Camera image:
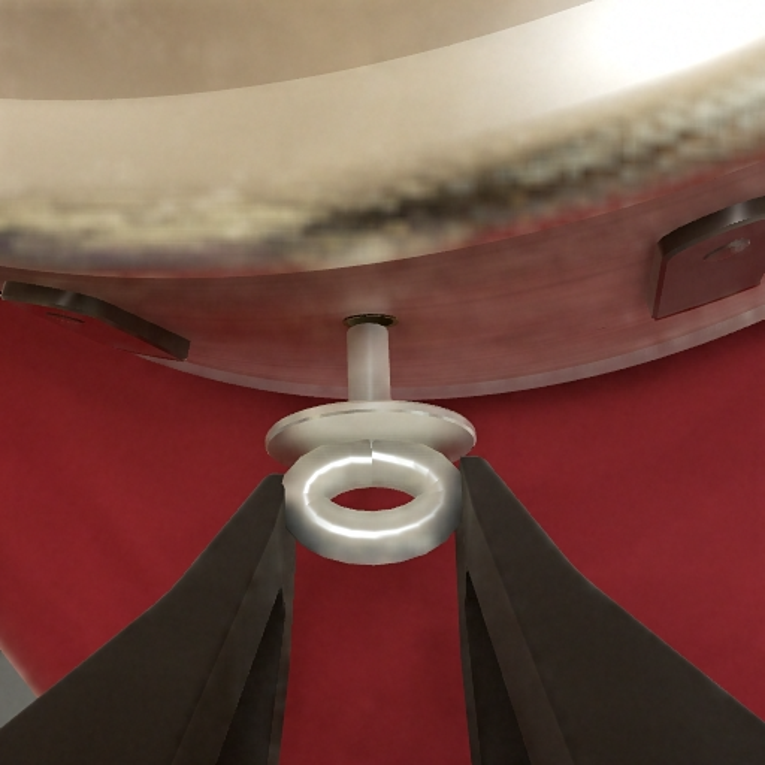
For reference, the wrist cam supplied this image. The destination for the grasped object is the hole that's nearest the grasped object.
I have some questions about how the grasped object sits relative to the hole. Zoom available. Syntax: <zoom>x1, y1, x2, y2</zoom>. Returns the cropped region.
<zoom>130, 270, 470, 610</zoom>
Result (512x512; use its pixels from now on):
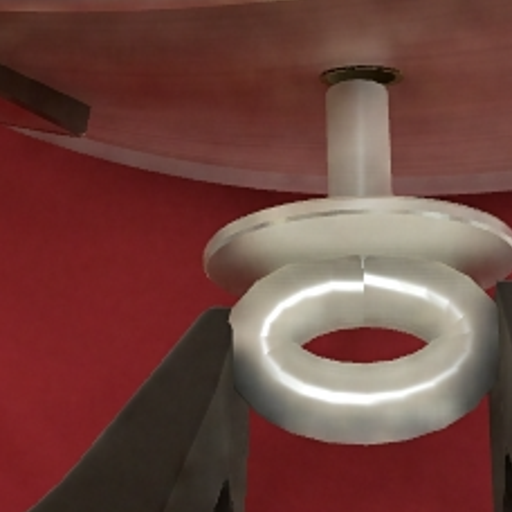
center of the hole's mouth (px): (361, 79)
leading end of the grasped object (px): (356, 93)
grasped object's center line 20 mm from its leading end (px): (363, 305)
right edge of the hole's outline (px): (395, 79)
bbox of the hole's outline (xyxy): [328, 71, 395, 87]
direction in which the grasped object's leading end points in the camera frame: [-0.04, -0.92, 0.38]
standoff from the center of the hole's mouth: 2.2 mm
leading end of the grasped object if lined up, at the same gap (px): (362, 102)
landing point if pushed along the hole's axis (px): (356, 70)
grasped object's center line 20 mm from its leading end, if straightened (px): (361, 314)
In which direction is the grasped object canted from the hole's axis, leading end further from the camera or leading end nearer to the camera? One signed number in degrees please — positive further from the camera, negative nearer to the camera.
12.6
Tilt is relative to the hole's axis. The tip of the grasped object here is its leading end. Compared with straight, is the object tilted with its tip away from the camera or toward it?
It's tilted with its tip away from the camera.
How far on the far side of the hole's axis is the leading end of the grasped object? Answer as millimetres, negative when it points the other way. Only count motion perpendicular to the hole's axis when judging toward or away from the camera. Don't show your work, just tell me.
-3.7
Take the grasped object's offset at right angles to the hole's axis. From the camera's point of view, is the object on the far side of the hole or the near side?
The near side
